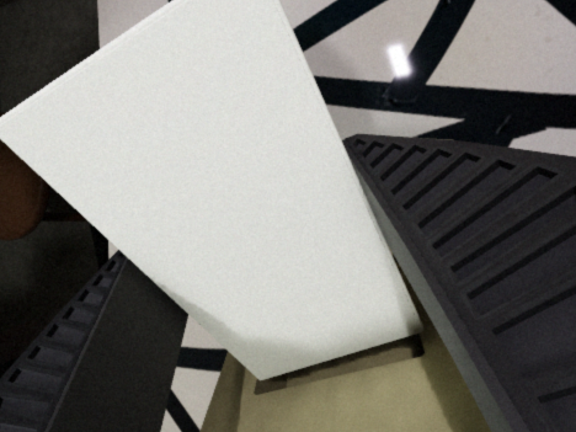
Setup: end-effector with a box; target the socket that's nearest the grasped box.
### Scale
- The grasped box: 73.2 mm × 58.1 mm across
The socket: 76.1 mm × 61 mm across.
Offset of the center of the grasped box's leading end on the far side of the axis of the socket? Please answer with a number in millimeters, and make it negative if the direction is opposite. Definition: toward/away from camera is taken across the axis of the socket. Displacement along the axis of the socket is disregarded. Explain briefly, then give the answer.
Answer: Leading end at [315, 273], socket at [331, 299]
Gap along the axis ≈ 14.3 mm
Pushed straight in, it lands at [332, 299]
Its miss has a component of 0.2 px closer to the camera
Scale that way ≈ 1.42 px/mm
Offset = 0.2 / 1.42 = 0.1 mm
Answer: -0.1

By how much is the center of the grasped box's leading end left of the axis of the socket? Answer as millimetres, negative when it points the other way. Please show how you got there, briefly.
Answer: Leading end at [315, 273], socket at [331, 299]
Gap along the axis ≈ 14.3 mm
Pushed straight in, it lands at [332, 299]
Its miss has a component of 1.2 px right
Scale that way ≈ 2.35 px/mm
Offset = 1.2 / 2.35 = 0.5 mm
Answer: -0.5

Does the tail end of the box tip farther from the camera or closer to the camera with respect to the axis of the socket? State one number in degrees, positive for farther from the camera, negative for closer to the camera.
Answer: -19

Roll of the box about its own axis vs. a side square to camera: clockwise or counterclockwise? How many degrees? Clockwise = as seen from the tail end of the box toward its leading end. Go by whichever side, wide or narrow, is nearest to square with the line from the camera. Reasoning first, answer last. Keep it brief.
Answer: Across its leading end, its midline runs from [254, 296] to [383, 247]
Square to the camera, that would run from [257, 310] to [374, 235]
So it's rolled about 15° clockwise
Answer: 15 degrees clockwise

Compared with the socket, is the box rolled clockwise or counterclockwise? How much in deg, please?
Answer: 7 degrees counterclockwise
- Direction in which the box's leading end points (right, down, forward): [0.49, 0.72, 0.50]
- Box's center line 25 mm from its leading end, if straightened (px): [285, 225]
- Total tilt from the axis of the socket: 19 degrees
